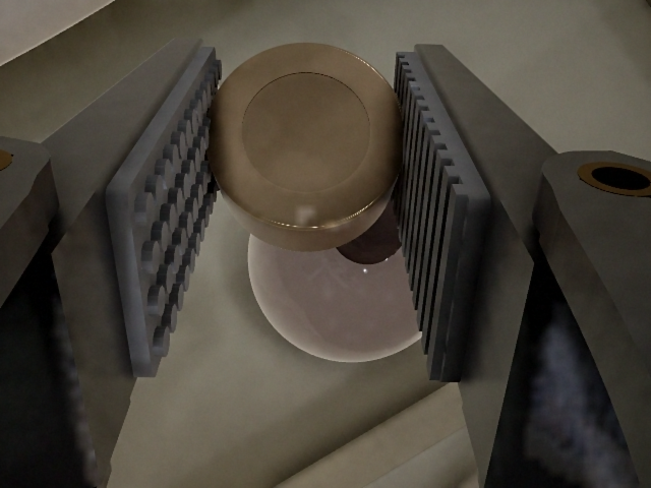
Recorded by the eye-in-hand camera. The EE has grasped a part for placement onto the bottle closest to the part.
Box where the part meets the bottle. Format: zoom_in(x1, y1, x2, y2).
zoom_in(150, 30, 490, 370)
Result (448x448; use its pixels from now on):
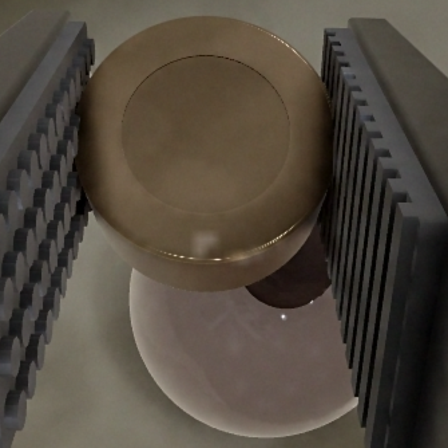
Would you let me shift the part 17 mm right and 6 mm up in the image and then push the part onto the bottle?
Not yet. Tilt the part's top 4° down in the image, pivoting on its bottom. Then make that move, and push it straight on.
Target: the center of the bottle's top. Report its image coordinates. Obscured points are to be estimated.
(297, 234)
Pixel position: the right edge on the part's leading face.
(323, 180)
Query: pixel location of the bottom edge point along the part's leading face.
(206, 293)
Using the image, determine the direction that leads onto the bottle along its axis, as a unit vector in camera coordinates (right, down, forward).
[-0.02, 0.16, 0.99]
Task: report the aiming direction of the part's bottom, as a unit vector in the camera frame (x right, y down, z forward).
[-0.02, 0.24, 0.97]
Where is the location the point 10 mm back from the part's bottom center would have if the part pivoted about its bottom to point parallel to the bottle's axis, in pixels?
(206, 155)
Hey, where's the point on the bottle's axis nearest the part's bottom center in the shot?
(343, 133)
